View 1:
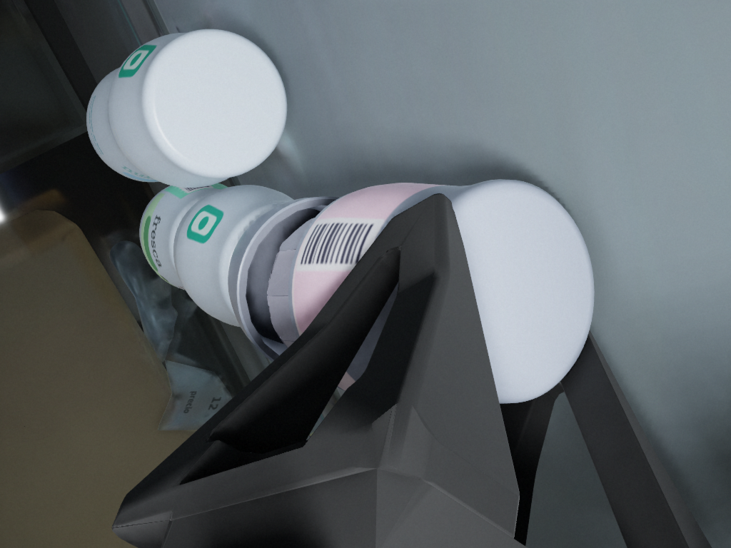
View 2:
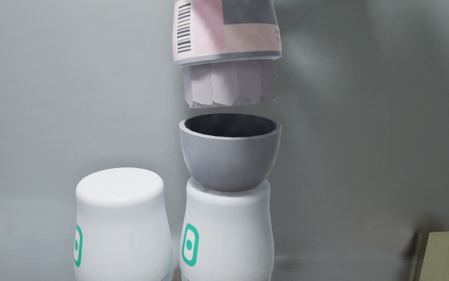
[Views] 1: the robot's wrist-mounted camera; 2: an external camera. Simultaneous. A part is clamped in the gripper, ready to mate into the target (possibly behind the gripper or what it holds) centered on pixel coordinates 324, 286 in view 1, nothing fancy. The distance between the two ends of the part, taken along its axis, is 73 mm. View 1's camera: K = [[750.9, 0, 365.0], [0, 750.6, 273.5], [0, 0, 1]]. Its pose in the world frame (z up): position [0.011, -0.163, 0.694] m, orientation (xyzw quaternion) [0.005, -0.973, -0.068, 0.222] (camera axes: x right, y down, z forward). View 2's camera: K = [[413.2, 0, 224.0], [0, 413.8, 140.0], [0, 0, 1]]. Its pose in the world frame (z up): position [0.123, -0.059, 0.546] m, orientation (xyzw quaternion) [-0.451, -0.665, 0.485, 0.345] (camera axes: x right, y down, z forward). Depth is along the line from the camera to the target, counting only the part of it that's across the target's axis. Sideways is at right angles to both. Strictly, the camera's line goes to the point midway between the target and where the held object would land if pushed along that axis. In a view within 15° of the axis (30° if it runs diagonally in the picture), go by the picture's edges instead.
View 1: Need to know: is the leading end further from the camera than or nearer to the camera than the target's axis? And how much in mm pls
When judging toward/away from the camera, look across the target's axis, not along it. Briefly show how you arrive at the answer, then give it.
View 1: leading end at (340, 293), target at (324, 286)
View 2: leading end at (231, 103), target at (230, 124)
Let g be the gap along the axis, d the offset away from view 1's camera, and s the offset downward in view 1
s ≈ 0.1 mm
In view 1 it looks 4.7 mm out along the axis: 0.41 g + 0.91 d = 4.7
In view 2 it looks 10.5 mm out along the axis: 0.97 g + 0.19 d - 0.17 s = 10.5
Solving: g = 10.8 mm, d = 0.3 mm
So: 0.3 mm further
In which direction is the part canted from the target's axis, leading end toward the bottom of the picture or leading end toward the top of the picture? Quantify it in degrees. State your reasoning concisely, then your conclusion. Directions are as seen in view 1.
Leading end at (340, 293)
50 mm back along its center line: (451, 291)
If it were straight, that would be at (429, 328)
The difference has a component of 42.8 px toward the top of the picture
At about 4.43 px/mm, that's 42.8 / 4.43 = 9.7 mm
Its tail end leans asin(9.7 / 50) = 11° that way, so its leading end points toward the bottom of the picture
So: 11° down
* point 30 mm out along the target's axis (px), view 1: (369, 304)
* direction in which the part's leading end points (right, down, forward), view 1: [-0.54, 0.03, 0.84]
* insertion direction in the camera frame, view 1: [-0.43, -0.14, 0.89]
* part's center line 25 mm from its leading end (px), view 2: (227, 54)
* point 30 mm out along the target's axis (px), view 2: (231, 66)
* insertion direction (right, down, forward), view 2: [-0.02, 0.96, 0.29]
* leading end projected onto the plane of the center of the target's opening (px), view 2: (230, 124)
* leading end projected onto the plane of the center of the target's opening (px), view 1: (325, 287)
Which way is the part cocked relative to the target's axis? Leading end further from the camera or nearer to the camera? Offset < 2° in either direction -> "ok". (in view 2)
nearer
